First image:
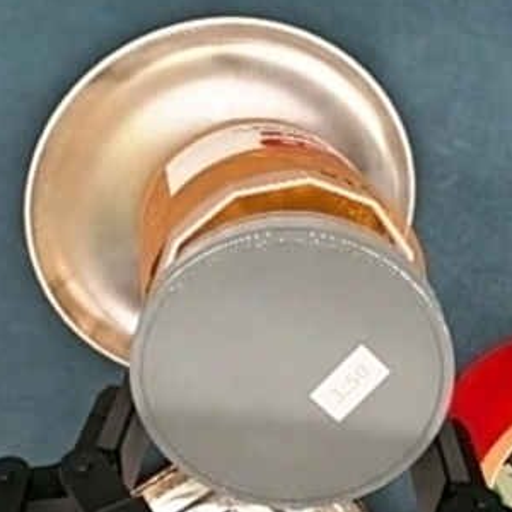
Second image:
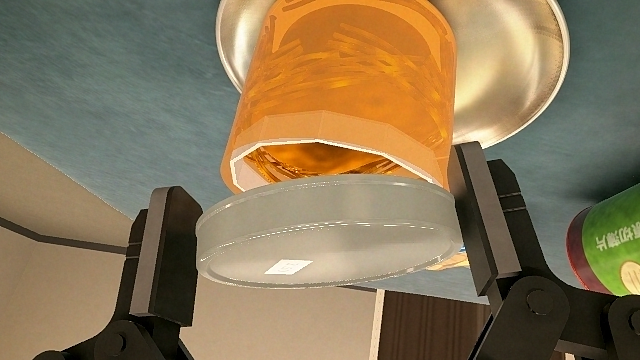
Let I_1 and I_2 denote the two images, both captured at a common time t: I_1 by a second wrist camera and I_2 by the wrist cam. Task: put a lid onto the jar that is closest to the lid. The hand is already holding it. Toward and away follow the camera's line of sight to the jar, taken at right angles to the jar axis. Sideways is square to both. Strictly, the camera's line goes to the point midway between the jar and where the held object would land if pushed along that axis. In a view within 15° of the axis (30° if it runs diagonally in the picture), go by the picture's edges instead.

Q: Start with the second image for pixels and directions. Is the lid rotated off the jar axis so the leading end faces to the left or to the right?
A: left
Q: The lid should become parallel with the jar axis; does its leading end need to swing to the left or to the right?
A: right
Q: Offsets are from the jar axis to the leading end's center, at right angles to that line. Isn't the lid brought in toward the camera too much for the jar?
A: Yes
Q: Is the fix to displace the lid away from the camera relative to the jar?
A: Yes
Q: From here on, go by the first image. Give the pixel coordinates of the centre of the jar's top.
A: (289, 309)
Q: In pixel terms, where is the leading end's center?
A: (292, 362)
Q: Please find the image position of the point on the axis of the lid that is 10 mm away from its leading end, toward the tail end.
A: (291, 381)
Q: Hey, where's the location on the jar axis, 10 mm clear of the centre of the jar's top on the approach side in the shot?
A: (297, 327)
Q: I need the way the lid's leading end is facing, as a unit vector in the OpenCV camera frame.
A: [0.01, -0.56, 0.83]
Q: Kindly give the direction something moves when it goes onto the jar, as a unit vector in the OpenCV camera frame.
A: [-0.23, -0.61, 0.76]
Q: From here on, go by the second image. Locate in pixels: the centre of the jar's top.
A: (332, 194)
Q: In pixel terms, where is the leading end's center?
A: (327, 226)
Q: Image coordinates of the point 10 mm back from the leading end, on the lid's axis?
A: (329, 255)
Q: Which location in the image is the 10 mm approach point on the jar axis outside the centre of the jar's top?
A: (327, 220)
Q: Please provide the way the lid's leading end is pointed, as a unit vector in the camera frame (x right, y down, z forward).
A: [-0.08, -0.91, 0.40]
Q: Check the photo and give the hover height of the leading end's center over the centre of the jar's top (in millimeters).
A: 15.2 mm
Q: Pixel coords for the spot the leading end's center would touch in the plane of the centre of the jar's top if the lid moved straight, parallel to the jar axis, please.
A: (334, 185)
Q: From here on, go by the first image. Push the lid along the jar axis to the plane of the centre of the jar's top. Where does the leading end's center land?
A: (279, 334)
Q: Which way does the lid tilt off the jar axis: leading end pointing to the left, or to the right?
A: right
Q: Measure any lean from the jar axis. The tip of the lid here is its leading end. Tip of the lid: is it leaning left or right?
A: Right.
